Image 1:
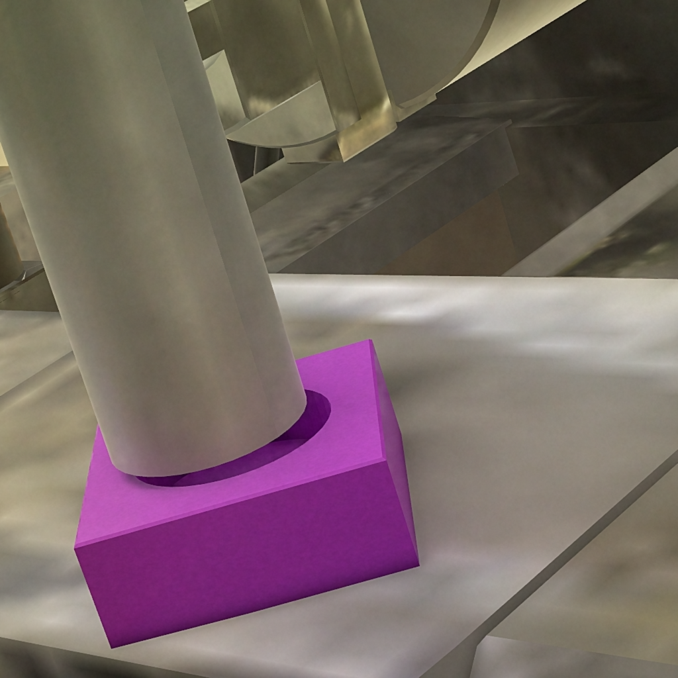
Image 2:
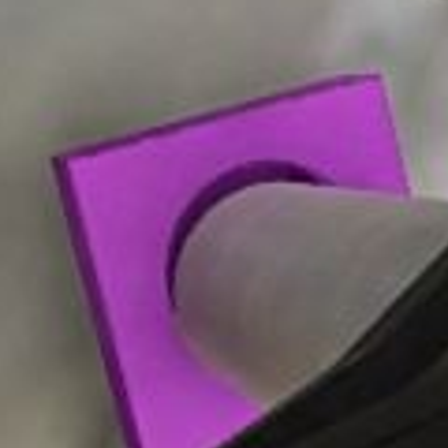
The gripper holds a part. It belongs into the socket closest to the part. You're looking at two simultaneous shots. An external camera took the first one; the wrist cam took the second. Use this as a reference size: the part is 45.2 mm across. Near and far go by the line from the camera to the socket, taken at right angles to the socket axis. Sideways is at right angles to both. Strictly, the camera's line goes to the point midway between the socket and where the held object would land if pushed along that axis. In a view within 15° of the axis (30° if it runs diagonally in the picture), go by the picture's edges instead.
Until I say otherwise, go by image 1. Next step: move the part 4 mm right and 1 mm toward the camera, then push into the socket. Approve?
Yes. It's already straight, so go ahead.
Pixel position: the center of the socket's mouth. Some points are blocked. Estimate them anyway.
(231, 436)
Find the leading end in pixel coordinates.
(208, 426)
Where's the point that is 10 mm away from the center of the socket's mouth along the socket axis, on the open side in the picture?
(217, 395)
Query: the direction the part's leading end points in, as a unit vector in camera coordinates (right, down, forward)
[0.27, 0.90, 0.35]
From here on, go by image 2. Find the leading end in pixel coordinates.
(277, 288)
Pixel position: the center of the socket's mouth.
(271, 266)
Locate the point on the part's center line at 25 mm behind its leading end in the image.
(315, 301)
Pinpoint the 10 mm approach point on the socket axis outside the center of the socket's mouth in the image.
(284, 271)
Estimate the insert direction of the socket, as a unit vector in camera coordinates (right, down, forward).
[-0.33, 0.04, 0.94]
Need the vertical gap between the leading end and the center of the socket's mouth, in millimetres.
3
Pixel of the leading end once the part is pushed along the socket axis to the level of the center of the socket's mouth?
(273, 286)
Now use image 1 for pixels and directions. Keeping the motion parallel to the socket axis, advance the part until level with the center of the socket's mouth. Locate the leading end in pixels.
(212, 440)
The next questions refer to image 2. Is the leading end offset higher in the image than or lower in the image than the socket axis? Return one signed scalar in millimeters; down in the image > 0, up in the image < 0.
4
